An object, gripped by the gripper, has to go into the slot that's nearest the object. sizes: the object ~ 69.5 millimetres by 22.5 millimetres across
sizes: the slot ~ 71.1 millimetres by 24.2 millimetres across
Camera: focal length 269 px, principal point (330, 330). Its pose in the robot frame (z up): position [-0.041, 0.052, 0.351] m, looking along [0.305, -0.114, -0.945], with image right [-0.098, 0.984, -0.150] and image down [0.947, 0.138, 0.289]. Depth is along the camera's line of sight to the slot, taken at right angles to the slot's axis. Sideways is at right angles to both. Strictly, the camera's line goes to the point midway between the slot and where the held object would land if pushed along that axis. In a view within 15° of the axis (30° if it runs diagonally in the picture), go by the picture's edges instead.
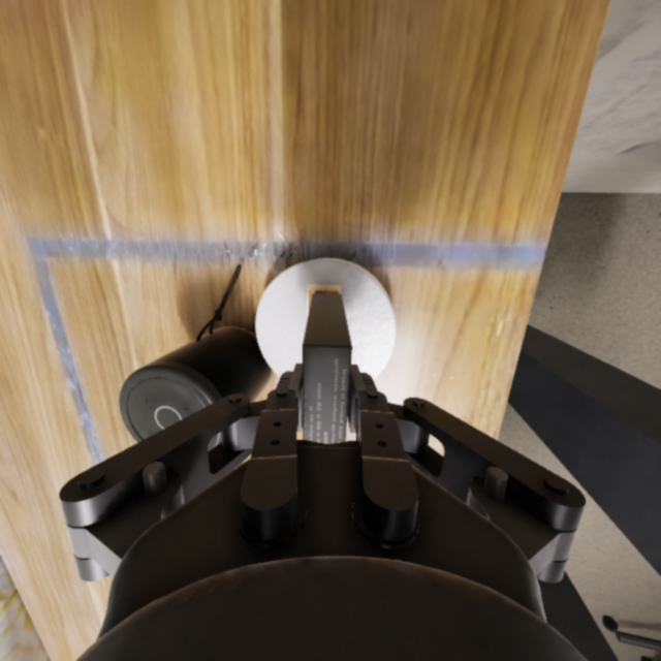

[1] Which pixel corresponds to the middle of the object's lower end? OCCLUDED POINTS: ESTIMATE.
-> (325, 335)
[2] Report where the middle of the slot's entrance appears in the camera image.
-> (323, 333)
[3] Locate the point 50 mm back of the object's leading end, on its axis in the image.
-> (325, 366)
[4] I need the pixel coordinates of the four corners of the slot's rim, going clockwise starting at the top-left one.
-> (308, 290), (338, 291), (336, 373), (309, 371)
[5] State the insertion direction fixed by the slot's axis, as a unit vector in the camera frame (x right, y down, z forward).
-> [0.15, -0.29, 0.95]
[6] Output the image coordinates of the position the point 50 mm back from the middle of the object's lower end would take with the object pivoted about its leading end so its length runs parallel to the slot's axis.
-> (312, 359)
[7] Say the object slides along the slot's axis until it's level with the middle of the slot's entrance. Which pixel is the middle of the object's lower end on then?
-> (326, 333)
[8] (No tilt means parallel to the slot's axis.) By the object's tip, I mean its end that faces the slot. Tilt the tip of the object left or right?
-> Right
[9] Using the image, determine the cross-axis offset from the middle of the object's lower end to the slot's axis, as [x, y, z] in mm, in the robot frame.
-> [0.4, -3.0, 0.0]
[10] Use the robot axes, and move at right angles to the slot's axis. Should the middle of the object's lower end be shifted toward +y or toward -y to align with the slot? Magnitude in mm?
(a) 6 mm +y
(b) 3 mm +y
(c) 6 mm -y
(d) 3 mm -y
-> d
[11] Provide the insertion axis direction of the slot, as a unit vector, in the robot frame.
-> [0.00, 0.00, -1.00]
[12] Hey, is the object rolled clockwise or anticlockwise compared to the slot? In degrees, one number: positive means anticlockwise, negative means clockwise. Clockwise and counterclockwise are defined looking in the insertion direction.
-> -1.4
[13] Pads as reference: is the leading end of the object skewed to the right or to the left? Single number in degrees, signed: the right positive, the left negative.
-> 0.0
